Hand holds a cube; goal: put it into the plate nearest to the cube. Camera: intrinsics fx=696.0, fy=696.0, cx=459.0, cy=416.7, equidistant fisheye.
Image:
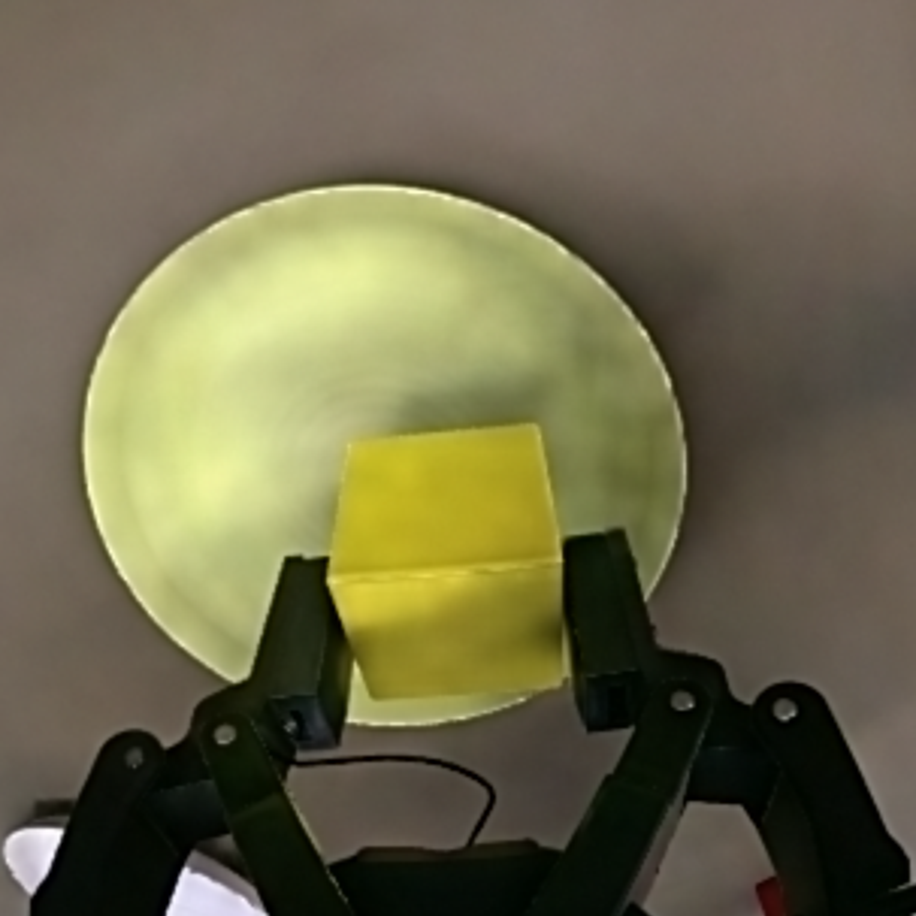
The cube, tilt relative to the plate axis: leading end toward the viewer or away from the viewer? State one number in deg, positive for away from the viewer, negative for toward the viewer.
-12
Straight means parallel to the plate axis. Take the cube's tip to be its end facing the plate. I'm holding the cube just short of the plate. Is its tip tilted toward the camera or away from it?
Toward the camera.
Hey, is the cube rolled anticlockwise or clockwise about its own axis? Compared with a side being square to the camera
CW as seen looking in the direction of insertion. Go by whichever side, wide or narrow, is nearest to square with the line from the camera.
Anticlockwise
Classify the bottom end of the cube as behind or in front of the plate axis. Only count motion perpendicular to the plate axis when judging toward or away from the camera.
In front
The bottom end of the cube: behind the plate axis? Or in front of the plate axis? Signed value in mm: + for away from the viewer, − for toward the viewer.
-11
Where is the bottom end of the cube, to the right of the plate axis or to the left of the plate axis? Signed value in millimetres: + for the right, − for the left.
22
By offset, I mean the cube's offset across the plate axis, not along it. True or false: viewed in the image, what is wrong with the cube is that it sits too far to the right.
True
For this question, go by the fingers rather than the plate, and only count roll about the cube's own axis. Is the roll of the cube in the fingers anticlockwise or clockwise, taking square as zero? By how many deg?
Clockwise, 1 degree
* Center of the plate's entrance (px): x=372, y=512
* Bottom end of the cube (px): x=452, y=500
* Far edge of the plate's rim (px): x=357, y=719
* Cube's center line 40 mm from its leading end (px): x=454, y=613
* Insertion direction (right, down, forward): [0.00, -0.40, 0.92]
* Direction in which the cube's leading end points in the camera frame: [-0.02, -0.58, 0.82]
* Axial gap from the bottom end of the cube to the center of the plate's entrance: 7 mm
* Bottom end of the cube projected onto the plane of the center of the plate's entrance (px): x=452, y=487
